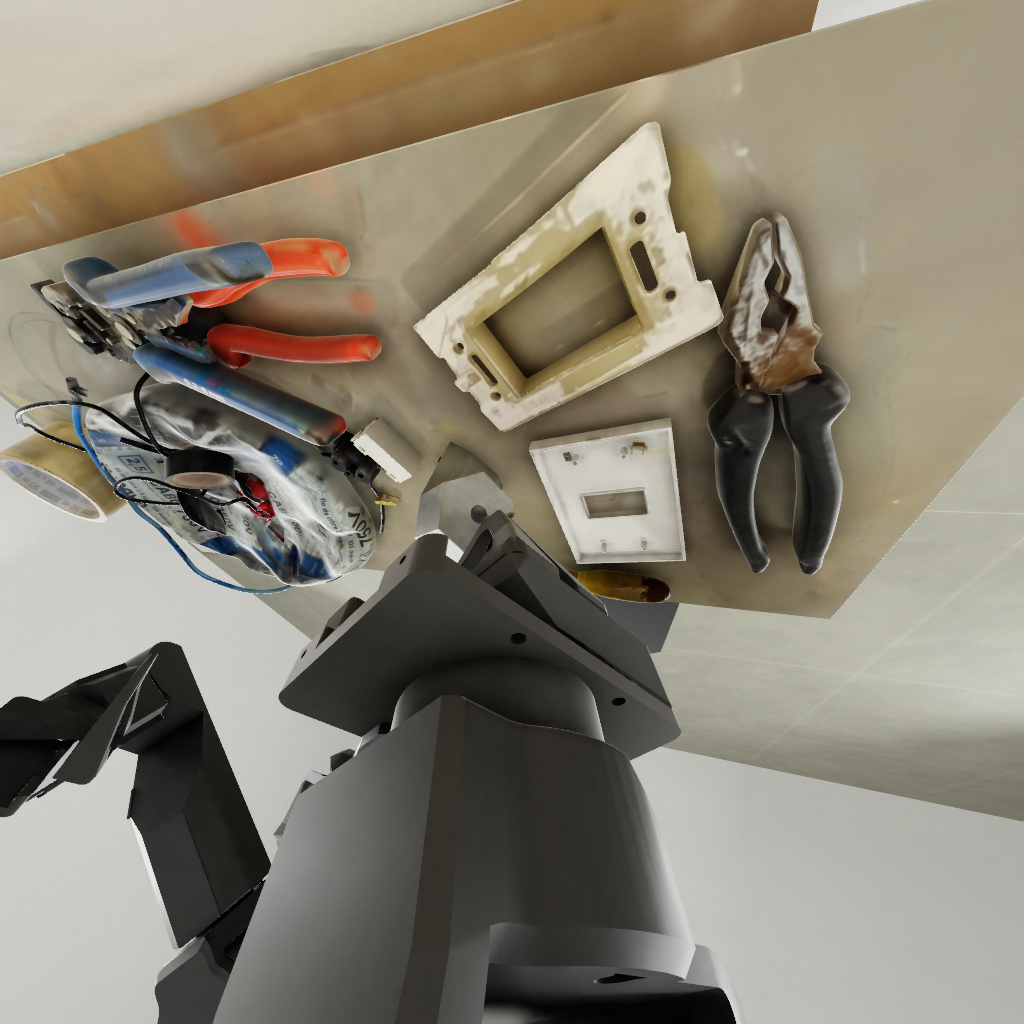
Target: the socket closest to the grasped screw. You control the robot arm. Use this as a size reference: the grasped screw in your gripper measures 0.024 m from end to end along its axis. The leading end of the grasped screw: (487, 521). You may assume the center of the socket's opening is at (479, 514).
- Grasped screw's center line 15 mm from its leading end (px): (503, 517)
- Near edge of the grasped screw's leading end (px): (482, 523)
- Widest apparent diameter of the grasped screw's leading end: 12 px
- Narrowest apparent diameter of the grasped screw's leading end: 10 px
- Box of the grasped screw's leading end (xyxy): [482, 516, 491, 527]
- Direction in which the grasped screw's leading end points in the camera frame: [-0.59, 0.18, 0.79]
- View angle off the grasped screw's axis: 34 degrees
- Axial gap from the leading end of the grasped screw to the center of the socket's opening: 9 mm
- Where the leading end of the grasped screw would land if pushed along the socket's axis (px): (478, 524)
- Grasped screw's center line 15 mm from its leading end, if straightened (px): (502, 516)
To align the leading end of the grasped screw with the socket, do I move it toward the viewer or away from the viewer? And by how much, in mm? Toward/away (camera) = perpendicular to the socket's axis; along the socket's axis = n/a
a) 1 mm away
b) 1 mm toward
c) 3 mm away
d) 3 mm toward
c
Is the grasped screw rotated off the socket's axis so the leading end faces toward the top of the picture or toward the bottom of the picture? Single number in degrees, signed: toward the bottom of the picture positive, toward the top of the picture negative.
-1
